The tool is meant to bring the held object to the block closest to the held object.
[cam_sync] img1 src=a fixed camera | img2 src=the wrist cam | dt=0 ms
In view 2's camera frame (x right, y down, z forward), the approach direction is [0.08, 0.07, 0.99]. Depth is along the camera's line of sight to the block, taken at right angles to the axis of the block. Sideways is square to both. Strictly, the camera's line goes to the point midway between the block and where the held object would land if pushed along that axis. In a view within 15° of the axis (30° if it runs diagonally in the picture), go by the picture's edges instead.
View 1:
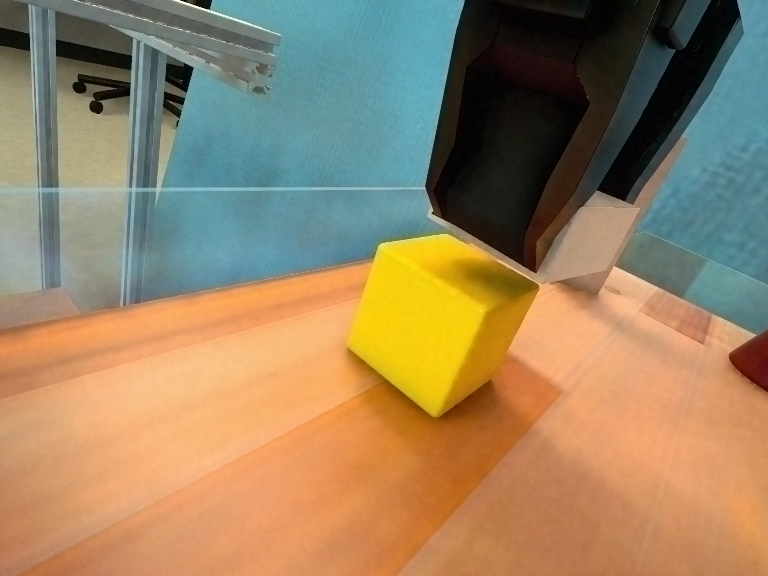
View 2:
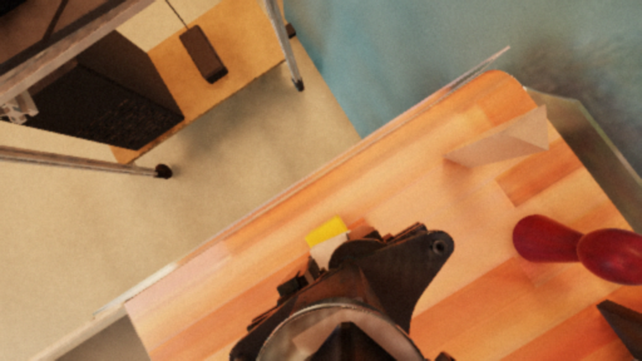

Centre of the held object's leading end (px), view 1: [517, 244]
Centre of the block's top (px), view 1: [463, 264]
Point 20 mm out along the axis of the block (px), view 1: [498, 181]
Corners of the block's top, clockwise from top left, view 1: [376, 241], [445, 231], [543, 285], [488, 311]
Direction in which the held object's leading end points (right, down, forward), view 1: [-0.27, 0.86, 0.43]
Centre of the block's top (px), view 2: [331, 244]
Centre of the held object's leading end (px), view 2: [339, 257]
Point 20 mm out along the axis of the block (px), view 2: [330, 250]
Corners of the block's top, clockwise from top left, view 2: [303, 237], [337, 216], [360, 251], [325, 273]
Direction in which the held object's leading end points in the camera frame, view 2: [0.10, 0.08, 0.99]
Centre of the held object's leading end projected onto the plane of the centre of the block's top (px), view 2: [339, 254]
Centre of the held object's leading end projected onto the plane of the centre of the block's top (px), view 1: [499, 282]
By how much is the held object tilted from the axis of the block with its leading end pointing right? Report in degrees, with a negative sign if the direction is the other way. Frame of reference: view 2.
1
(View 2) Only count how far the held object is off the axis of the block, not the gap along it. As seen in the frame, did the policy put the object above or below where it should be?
Below
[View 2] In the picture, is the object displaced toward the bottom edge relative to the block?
Yes
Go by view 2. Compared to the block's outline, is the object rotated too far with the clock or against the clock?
with
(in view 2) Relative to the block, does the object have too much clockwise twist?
Yes.
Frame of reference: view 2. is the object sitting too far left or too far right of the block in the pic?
too far right
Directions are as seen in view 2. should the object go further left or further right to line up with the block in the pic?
further left
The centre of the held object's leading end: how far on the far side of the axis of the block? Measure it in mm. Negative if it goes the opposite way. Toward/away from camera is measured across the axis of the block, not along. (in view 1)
-2.0
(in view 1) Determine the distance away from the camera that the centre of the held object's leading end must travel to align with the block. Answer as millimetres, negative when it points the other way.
2.0
